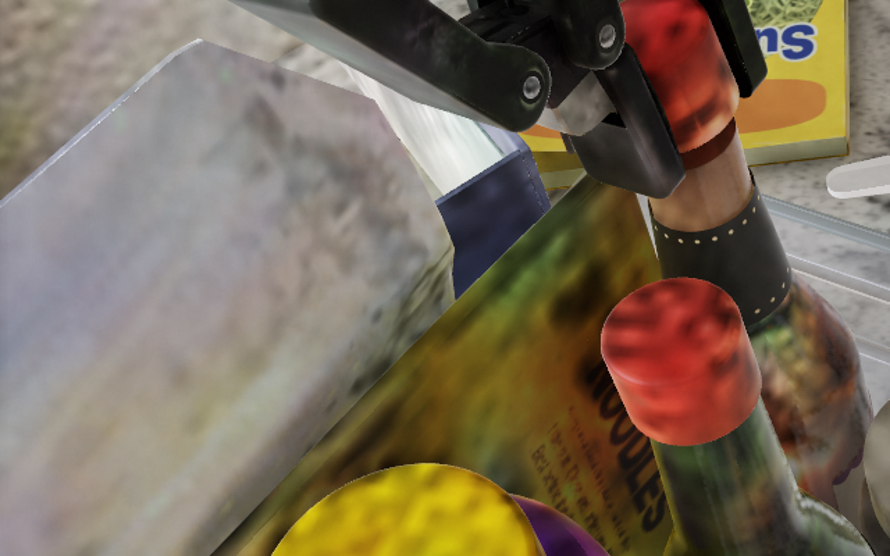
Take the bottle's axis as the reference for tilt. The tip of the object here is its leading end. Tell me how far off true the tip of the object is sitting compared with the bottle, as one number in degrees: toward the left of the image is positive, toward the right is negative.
-4.2°
